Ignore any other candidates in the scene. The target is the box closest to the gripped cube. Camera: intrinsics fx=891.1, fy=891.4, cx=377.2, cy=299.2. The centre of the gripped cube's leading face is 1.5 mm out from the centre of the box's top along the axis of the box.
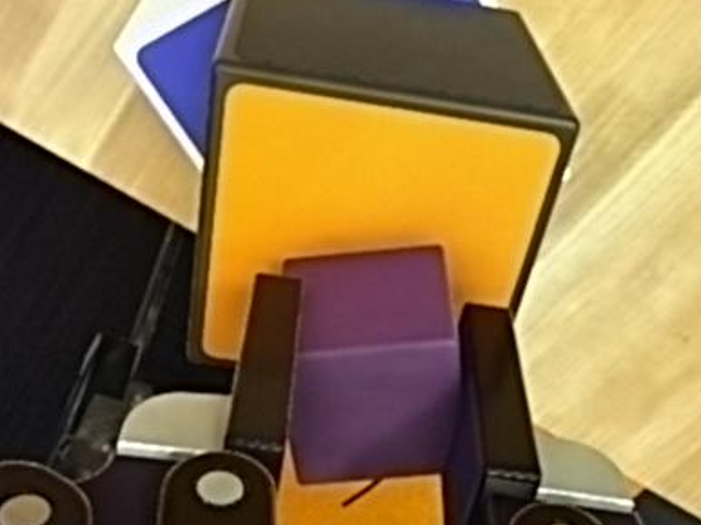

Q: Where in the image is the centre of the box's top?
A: (369, 254)
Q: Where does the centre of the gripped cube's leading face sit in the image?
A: (370, 314)
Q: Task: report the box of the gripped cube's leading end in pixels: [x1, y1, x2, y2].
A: [281, 240, 451, 379]
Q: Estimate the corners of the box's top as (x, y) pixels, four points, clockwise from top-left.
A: (210, 61), (585, 123), (490, 401), (185, 365)
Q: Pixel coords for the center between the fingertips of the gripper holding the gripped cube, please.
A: (371, 352)
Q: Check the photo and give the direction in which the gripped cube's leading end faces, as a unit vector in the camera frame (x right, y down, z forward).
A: [-0.02, -0.57, 0.82]
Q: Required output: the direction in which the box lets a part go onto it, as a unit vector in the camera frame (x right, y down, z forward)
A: [-0.04, -0.57, 0.82]
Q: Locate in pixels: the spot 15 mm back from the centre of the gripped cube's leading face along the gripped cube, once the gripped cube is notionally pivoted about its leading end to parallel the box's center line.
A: (373, 372)
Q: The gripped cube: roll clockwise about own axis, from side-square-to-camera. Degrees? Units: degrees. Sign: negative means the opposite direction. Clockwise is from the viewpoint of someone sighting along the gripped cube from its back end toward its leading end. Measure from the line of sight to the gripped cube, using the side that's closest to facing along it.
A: -5
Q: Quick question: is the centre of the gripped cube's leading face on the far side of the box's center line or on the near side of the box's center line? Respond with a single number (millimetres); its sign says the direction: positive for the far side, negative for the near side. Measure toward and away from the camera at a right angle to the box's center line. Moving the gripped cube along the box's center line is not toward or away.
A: +10.6
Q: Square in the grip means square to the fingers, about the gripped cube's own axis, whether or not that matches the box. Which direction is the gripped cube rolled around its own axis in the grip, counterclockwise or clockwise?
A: Counterclockwise
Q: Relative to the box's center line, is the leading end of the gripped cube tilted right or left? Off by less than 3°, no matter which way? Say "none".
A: none
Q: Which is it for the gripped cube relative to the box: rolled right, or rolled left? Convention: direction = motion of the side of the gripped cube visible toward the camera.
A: Left
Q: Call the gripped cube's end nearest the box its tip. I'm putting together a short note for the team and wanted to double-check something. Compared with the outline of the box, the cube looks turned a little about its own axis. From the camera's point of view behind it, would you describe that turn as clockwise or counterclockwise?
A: Counterclockwise
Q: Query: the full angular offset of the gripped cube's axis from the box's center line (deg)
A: 1
